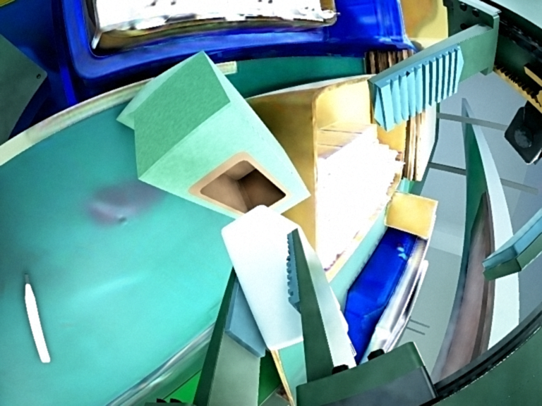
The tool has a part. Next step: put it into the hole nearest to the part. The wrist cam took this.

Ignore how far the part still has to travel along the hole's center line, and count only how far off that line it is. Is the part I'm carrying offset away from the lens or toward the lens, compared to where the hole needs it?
It's offset away from the lens.
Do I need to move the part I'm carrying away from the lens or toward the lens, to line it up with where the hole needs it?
I need to move it toward the lens.
